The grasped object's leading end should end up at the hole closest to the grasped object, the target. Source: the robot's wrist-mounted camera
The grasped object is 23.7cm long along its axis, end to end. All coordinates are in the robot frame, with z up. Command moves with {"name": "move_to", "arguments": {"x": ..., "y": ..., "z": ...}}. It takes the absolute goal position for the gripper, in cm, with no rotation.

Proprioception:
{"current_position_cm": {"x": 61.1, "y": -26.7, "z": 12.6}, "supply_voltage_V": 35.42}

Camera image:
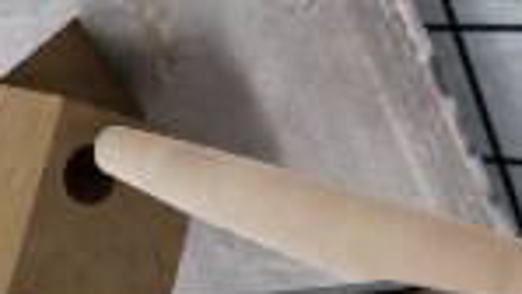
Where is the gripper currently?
{"x": 61.1, "y": -26.7, "z": 12.6}

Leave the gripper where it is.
{"name": "move_to", "arguments": {"x": 61.1, "y": -26.7, "z": 12.6}}
